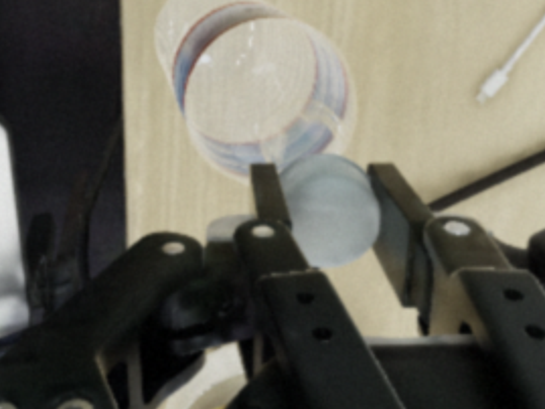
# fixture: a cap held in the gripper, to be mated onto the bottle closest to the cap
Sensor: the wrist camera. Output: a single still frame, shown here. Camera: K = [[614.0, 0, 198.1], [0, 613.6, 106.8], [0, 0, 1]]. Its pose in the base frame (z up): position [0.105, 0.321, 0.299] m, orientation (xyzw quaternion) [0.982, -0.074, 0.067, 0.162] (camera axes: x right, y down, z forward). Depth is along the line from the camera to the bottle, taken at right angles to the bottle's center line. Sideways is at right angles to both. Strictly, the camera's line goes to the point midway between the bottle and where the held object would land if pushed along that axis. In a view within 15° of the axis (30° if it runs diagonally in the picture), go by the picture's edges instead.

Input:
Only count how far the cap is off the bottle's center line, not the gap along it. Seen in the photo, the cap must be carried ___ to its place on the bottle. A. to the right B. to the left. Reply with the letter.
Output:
A
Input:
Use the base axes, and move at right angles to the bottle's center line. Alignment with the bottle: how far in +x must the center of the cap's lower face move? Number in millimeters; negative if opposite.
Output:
4.3
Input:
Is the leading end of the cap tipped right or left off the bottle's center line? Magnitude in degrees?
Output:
Right, 7°
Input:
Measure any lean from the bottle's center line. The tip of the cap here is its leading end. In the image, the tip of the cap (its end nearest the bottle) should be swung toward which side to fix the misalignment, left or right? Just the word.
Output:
left
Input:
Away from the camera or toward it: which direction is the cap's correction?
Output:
Toward the camera.
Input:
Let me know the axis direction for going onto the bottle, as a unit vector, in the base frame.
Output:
[0.00, 0.00, -1.00]
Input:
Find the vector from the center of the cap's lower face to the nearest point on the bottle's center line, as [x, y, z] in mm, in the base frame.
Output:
[4.3, 6.8, 0.0]
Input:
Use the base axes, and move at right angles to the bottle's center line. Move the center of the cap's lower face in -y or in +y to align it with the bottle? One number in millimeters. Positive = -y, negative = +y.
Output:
-6.8
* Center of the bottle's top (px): (313, 153)
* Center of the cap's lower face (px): (320, 202)
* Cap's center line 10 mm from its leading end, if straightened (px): (334, 219)
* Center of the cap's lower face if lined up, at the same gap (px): (334, 177)
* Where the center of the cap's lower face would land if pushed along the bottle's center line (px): (301, 176)
